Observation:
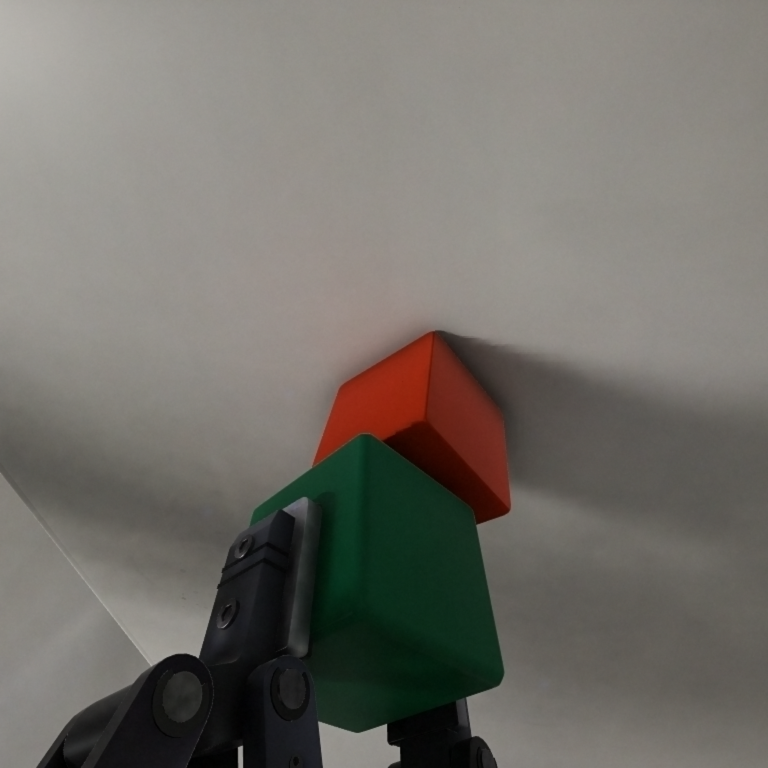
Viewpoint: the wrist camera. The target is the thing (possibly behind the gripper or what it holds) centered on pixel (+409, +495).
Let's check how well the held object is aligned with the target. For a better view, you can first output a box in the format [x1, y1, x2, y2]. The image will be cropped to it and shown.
[110, 280, 530, 700]
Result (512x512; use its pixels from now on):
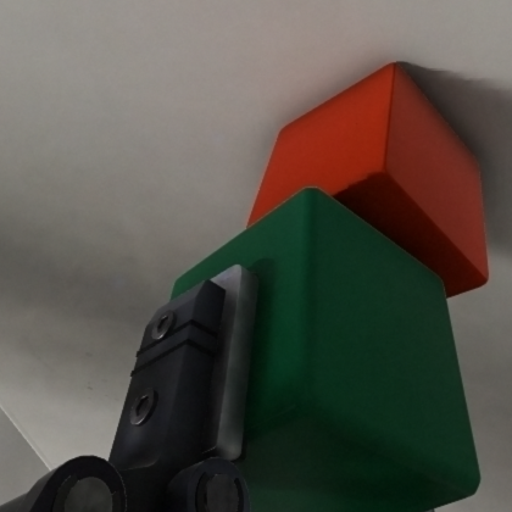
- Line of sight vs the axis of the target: 51°
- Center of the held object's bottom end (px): (309,277)

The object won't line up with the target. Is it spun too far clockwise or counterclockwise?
It's spun 4° too far counterclockwise.
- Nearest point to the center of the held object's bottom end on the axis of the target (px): (361,290)
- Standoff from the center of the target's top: 9.0 mm
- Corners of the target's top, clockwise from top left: (239,240), (384,169), (491,284), (350,332)
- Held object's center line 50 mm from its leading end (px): (304,495)
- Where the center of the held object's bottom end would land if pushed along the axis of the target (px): (314,250)
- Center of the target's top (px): (364,262)

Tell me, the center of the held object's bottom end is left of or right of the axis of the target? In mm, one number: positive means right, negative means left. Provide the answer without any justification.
-13.8

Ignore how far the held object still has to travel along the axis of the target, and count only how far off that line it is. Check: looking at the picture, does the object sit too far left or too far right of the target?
Too far left
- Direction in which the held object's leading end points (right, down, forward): [-0.02, -0.61, 0.79]
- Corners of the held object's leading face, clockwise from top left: (172,277), (311,177), (444,276), (307,351)
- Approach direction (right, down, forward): [0.13, -0.61, 0.78]

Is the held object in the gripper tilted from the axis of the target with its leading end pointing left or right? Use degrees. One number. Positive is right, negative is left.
-8

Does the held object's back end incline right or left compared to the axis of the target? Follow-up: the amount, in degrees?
Right, 8°

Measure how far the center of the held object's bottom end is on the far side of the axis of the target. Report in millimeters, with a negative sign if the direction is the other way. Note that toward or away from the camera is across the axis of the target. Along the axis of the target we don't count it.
-1.6

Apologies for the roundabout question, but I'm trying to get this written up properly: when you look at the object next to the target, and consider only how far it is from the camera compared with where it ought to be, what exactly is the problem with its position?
It's too close to the camera
